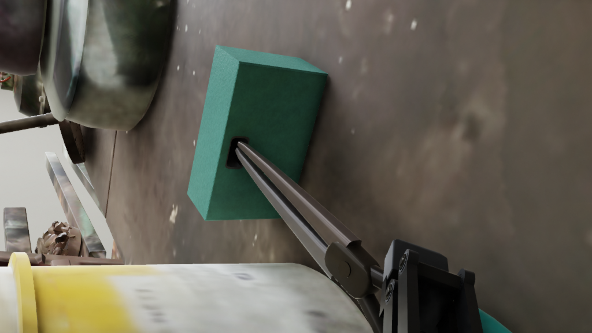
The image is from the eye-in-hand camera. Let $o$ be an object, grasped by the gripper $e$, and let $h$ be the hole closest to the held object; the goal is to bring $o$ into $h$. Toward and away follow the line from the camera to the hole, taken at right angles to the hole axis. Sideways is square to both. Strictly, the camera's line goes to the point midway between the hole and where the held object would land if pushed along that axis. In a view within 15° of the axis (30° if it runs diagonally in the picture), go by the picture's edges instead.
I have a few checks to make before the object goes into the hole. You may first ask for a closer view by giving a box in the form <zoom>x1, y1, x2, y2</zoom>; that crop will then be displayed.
<zoom>210, 100, 310, 200</zoom>
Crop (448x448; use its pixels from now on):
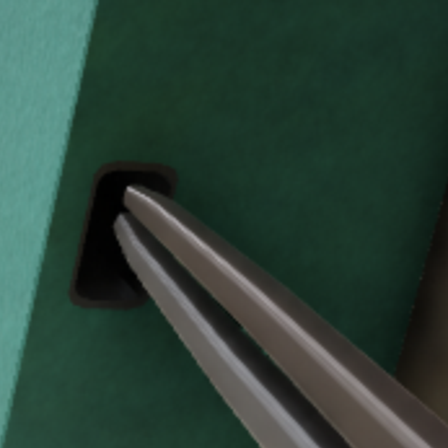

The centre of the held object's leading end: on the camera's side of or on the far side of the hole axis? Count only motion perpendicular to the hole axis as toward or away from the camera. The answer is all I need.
Camera's side

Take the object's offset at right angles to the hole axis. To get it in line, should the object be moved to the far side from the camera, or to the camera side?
To the far side from the camera, 5.4 mm.

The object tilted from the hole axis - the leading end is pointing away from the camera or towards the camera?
Towards

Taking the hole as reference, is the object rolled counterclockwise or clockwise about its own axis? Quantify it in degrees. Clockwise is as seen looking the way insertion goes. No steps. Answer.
2.3° clockwise
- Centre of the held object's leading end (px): (127, 207)
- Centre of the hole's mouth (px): (123, 236)
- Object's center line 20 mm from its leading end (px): (227, 311)
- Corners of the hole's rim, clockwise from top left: (100, 168), (174, 173), (144, 301), (71, 299)
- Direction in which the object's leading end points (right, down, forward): [-0.56, -0.54, 0.62]
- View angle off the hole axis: 33.8°
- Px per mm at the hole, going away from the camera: 7.8
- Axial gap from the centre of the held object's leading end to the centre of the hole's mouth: 4.7 mm
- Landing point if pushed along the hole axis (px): (110, 190)
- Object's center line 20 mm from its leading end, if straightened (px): (206, 288)
